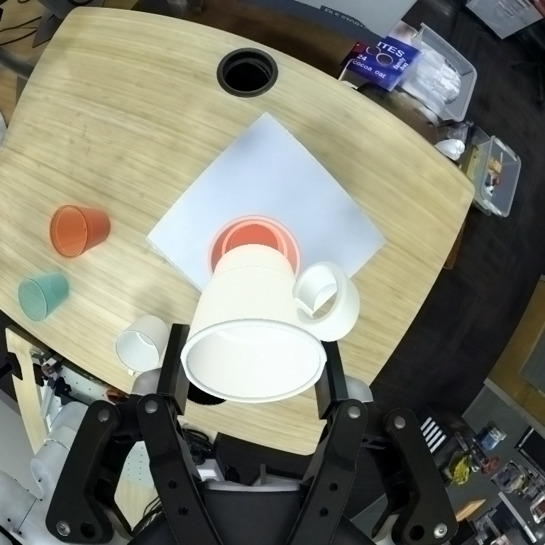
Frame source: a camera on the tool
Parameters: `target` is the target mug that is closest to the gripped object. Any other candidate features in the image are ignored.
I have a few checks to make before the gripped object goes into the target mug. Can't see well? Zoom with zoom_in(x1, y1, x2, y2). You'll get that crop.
zoom_in(150, 140, 440, 430)
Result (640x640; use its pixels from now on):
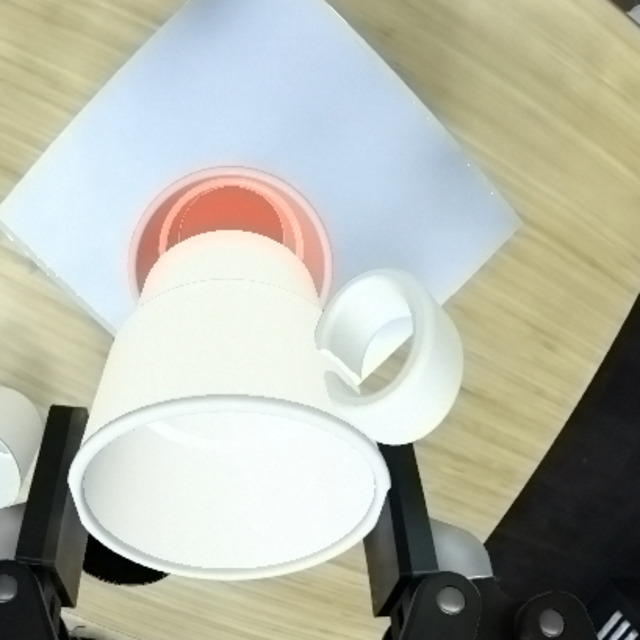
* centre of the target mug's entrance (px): (230, 270)
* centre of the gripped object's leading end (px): (229, 301)
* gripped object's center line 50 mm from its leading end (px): (228, 446)
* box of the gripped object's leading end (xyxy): [144, 227, 315, 363]
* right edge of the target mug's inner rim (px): (325, 269)
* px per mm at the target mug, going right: 3.3
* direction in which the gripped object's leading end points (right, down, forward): [-0.05, -0.60, 0.80]
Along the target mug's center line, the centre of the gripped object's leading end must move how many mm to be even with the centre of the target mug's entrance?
Hard to tell when looking along the axis: about 8 to 27 mm. A side view would settle it.
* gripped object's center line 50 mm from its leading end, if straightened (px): (227, 367)
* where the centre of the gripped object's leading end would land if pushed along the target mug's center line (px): (229, 286)
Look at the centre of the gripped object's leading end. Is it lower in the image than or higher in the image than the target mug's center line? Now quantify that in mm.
lower, 4.7 mm
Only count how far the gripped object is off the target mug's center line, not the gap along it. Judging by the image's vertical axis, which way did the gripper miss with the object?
Down
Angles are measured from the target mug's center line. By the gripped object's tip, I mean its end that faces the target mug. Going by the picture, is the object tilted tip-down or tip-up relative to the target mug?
tip-up
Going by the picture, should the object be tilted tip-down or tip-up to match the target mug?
tip-down
